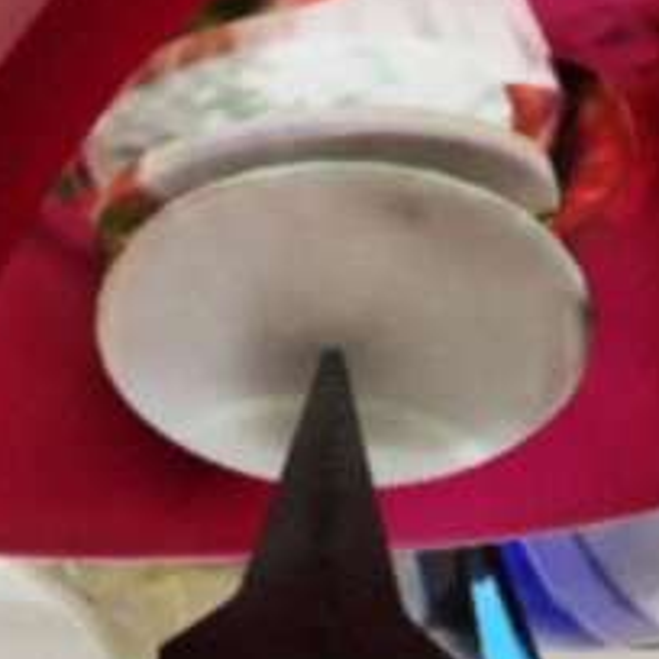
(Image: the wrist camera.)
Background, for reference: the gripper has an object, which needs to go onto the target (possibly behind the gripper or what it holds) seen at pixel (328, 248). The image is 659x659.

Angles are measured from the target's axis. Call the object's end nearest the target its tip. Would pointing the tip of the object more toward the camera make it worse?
No

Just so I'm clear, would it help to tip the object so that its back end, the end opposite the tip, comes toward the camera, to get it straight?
No

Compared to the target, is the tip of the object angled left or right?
Right.

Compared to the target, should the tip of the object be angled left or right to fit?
Left.
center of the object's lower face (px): (343, 349)
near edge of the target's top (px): (317, 138)
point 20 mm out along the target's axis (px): (345, 421)
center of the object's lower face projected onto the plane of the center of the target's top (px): (333, 246)
